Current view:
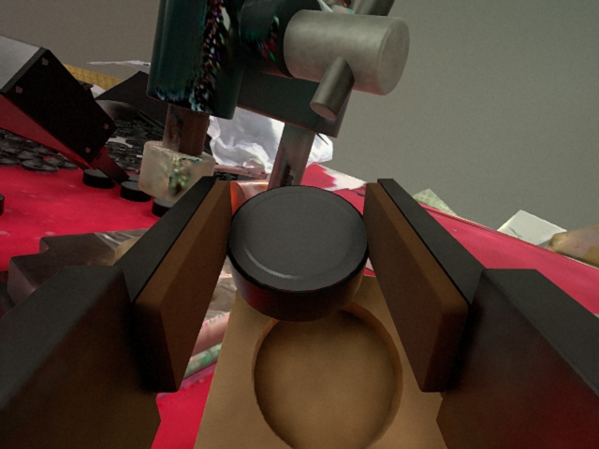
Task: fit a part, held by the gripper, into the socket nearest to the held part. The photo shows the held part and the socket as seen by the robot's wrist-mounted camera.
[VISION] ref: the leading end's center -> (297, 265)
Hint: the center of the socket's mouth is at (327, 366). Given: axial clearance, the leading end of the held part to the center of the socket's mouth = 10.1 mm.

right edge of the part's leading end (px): (361, 276)
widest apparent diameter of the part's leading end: 128 px
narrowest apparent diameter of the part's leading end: 105 px
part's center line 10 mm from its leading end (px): (298, 241)
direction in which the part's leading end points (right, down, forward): [-0.02, 0.68, 0.74]
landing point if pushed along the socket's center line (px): (296, 281)
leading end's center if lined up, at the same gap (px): (331, 357)
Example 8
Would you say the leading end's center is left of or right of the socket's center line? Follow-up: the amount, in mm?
left, 12.7 mm
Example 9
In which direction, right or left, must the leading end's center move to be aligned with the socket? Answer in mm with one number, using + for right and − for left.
12.7
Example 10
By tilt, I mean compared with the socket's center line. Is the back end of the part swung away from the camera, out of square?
Yes
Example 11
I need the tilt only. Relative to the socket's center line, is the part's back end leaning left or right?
left
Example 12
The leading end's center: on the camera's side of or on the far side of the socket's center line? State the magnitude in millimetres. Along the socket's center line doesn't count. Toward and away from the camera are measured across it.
far side, 21.3 mm
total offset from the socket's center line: 24.8 mm
